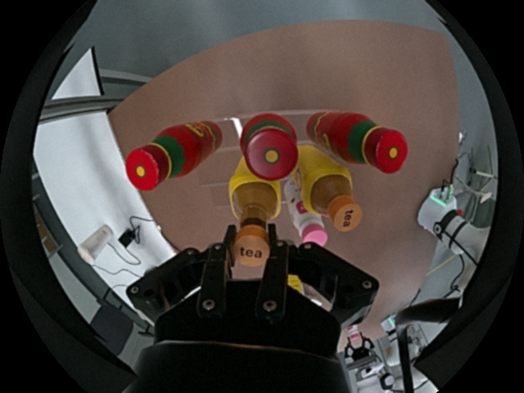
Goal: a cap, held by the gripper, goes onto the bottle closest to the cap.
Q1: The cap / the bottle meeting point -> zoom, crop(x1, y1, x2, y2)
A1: crop(210, 200, 310, 300)
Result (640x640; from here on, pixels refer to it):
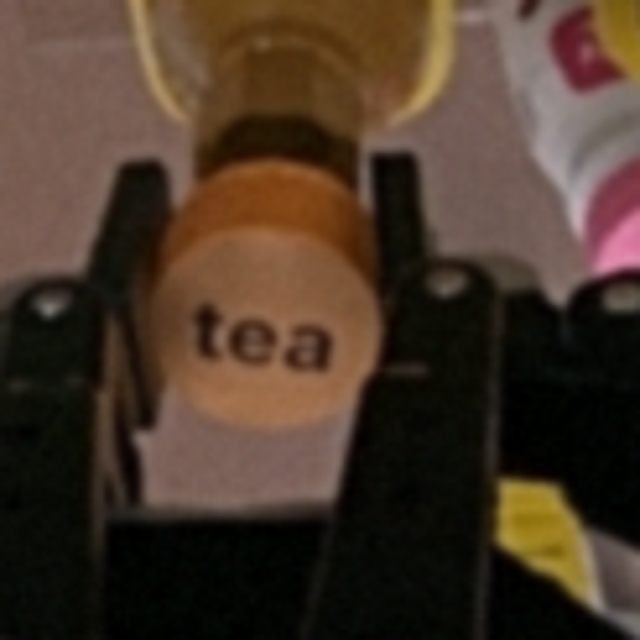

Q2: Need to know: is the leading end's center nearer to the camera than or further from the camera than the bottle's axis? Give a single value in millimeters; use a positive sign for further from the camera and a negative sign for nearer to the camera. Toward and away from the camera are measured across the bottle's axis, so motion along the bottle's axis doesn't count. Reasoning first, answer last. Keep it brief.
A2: Leading end at [274, 255], bottle at [277, 176]
Gap along the axis ≈ 7.3 mm
Pushed straight on, it lands at [276, 224]
Its miss has a component of 47.6 px further from the camera
Scale that way ≈ 5.51 px/mm
Offset = 47.6 / 5.51 = 8.6 mm
=> 8.6

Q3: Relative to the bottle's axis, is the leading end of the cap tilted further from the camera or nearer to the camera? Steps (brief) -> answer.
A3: If it were straight, the cap would be seen about 39° from end-on
It's seen about 30° from end-on
Its back end leans 39 - 30 = 9° nearer to the camera, so its leading end points further from the camera
=> Further
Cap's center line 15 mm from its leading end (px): [267, 311]
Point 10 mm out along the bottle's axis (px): [274, 218]
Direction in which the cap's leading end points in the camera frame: [0.01, -0.28, 0.96]
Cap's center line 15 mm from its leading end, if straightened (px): [269, 326]
